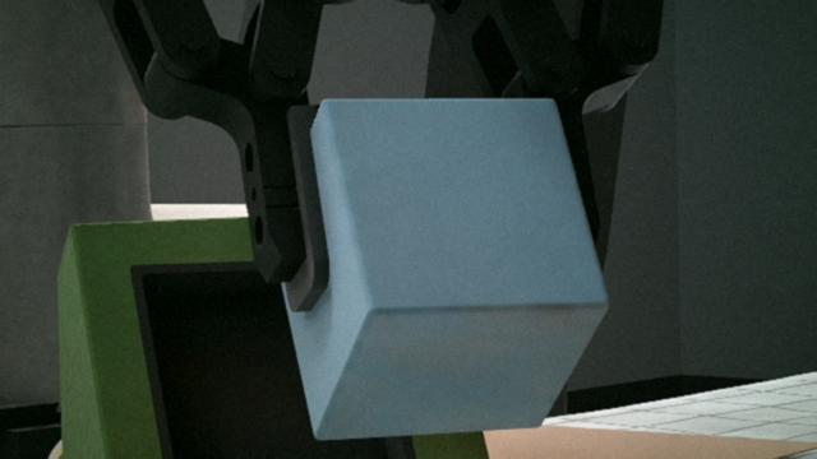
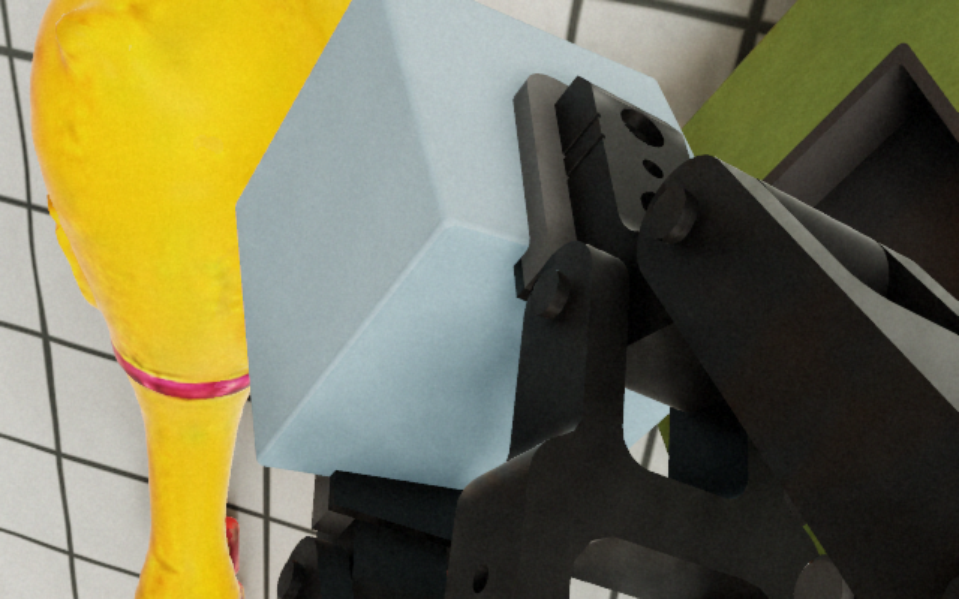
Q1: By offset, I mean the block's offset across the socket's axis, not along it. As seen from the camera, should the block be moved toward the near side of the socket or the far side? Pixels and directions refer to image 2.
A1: near

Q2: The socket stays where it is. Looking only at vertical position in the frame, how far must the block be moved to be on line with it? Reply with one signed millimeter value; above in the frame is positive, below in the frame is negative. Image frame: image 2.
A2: +12.8 mm

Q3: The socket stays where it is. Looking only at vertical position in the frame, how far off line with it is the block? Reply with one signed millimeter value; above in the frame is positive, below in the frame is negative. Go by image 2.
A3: -12.8 mm

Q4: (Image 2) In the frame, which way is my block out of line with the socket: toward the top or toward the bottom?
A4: bottom
